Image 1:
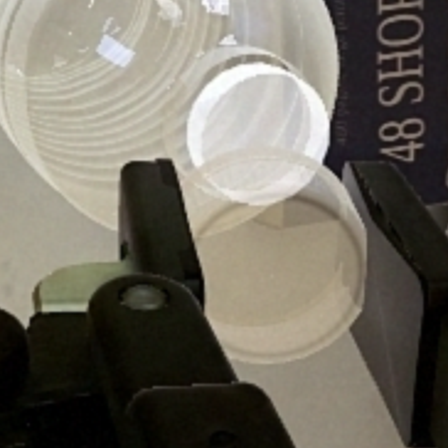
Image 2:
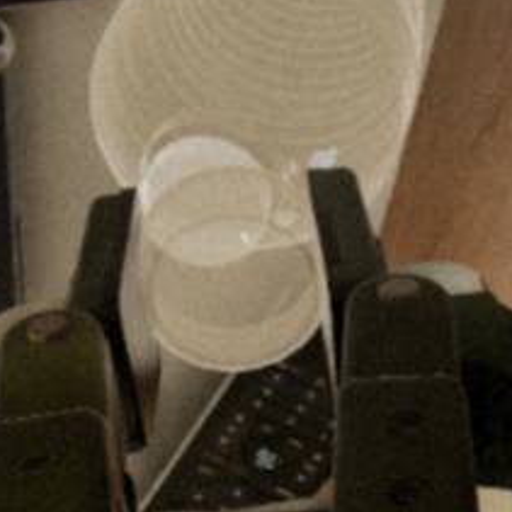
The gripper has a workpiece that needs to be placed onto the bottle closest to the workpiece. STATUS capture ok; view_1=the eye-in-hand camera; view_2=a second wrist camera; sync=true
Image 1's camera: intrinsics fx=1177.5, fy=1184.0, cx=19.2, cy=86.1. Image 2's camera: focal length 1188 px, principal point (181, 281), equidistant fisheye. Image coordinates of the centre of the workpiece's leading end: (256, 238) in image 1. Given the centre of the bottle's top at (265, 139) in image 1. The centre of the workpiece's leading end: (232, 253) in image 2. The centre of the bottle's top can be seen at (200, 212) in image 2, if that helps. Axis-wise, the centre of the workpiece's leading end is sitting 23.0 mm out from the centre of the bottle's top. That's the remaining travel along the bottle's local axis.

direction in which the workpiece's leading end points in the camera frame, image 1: [0.01, -0.32, 0.95]
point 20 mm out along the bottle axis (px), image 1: (322, 178)
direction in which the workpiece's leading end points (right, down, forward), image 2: [0.03, -0.49, 0.87]
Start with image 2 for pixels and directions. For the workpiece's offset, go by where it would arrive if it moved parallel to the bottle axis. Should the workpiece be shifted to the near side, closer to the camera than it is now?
No
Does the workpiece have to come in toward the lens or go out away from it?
out
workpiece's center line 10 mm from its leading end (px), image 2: (233, 287)
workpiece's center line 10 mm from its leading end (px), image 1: (270, 272)
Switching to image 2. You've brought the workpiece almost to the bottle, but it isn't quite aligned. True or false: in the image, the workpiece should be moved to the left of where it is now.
True
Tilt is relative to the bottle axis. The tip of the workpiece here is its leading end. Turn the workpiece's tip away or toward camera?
toward
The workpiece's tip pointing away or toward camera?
away
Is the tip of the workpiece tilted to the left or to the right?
The tip is tilted to the left.
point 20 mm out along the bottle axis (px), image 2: (171, 281)
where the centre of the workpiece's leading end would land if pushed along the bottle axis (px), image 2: (259, 174)
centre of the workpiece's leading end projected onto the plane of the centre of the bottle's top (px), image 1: (199, 187)
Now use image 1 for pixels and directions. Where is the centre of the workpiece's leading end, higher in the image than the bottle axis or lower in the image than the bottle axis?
lower
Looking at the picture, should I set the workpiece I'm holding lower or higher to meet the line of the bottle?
higher
